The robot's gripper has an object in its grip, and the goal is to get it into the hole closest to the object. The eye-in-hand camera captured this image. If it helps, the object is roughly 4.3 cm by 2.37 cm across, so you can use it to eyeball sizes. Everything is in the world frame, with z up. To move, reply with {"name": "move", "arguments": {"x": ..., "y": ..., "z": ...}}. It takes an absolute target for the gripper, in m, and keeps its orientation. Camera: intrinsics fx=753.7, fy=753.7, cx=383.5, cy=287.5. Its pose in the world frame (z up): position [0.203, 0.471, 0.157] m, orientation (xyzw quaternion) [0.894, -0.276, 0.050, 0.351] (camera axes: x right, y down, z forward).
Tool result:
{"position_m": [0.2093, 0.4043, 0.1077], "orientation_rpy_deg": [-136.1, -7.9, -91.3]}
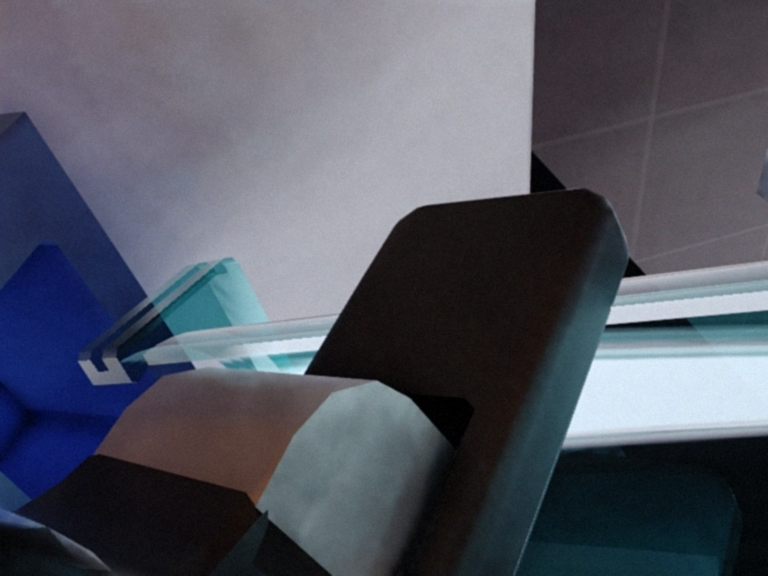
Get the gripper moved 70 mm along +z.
{"name": "move", "arguments": {"x": 0.2093, "y": 0.4043, "z": 0.1777}}
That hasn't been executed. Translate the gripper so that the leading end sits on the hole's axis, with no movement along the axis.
{"name": "move", "arguments": {"x": 0.2090, "y": 0.4087, "z": 0.1097}}
